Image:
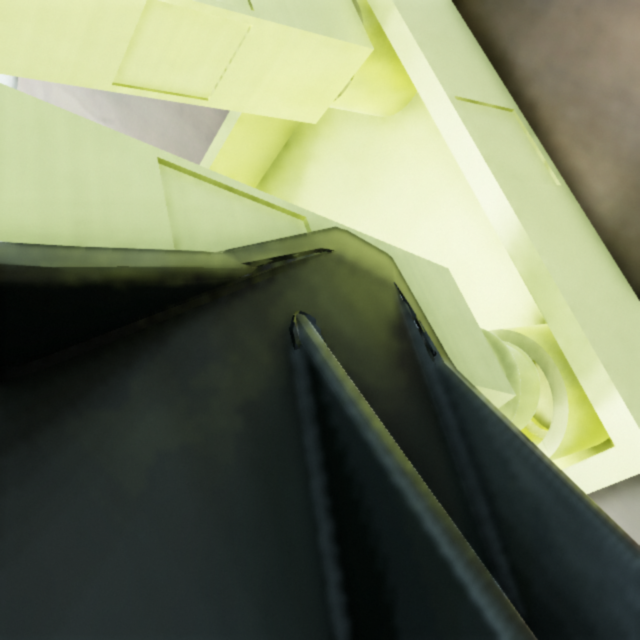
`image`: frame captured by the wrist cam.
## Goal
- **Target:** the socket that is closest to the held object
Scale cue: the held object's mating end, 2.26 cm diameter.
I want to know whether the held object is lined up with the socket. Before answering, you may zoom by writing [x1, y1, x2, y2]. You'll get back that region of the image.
[370, 260, 620, 510]
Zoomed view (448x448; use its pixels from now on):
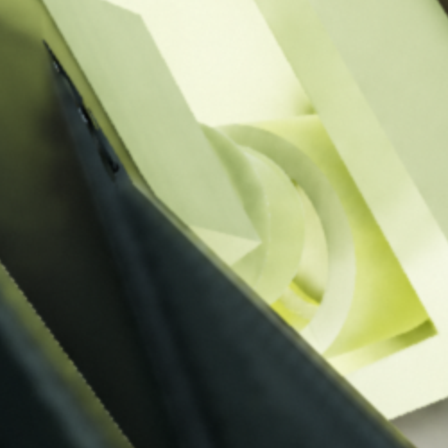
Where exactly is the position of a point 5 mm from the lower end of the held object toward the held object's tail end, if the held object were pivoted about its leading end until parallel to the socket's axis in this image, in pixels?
(207, 240)
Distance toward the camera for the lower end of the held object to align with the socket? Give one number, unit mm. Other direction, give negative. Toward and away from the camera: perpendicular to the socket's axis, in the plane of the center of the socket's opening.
-4
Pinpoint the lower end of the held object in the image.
(233, 234)
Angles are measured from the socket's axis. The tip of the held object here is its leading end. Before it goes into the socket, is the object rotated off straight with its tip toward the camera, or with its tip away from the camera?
It's rotated with its tip away from the camera.
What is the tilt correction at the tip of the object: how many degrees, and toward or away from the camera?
6° toward the camera
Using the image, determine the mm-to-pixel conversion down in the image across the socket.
8.0
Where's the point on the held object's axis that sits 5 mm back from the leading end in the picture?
(208, 228)
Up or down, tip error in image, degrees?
Down 15°
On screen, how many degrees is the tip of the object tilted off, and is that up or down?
15°, down
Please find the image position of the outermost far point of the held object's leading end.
(164, 248)
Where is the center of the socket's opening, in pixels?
(239, 250)
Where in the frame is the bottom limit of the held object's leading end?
(243, 320)
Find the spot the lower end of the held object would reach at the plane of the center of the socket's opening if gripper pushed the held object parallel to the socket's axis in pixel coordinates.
(259, 229)
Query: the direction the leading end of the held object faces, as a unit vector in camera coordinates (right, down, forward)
[0.76, 0.21, 0.62]
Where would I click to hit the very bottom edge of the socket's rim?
(265, 348)
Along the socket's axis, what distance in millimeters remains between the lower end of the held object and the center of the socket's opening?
5 mm
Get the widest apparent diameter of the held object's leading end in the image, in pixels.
171
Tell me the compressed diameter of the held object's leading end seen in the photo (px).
143
